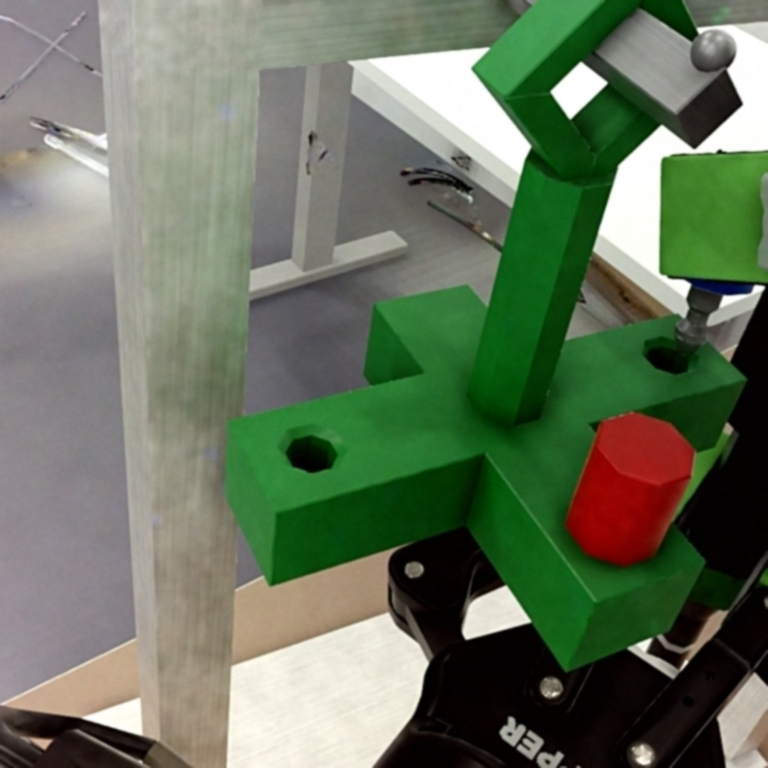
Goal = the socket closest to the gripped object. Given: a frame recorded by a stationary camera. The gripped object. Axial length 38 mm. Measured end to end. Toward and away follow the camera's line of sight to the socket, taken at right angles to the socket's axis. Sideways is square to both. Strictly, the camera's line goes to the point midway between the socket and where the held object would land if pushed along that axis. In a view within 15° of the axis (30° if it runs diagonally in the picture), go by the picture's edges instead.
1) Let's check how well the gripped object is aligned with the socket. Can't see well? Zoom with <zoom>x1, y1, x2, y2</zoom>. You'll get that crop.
<zoom>590, 260, 740, 410</zoom>
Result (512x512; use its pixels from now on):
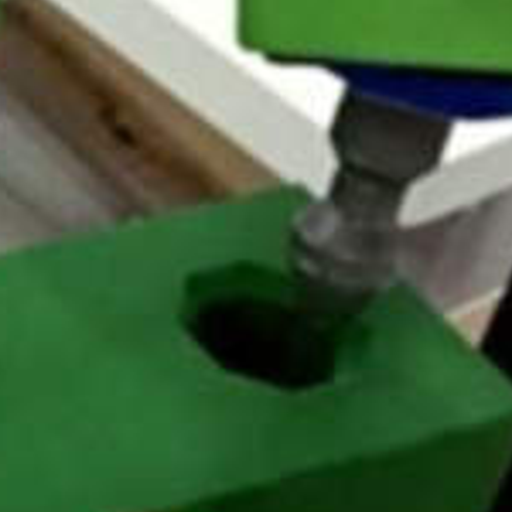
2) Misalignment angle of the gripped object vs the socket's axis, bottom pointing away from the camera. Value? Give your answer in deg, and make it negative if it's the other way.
-13
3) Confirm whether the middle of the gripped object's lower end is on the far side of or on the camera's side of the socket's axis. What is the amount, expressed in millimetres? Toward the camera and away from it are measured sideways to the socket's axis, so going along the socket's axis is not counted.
1.0 mm to the camera's side
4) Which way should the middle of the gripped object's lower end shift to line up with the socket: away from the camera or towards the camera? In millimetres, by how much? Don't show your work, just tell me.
1.0 mm away
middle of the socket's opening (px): [273, 325]
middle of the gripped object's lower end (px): [321, 316]
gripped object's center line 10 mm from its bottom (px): [374, 172]
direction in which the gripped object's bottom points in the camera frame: [-0.19, 0.86, 0.47]
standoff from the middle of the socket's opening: 2.6 mm
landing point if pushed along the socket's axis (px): [307, 348]
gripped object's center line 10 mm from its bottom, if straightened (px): [373, 189]
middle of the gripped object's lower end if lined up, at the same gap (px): [286, 293]
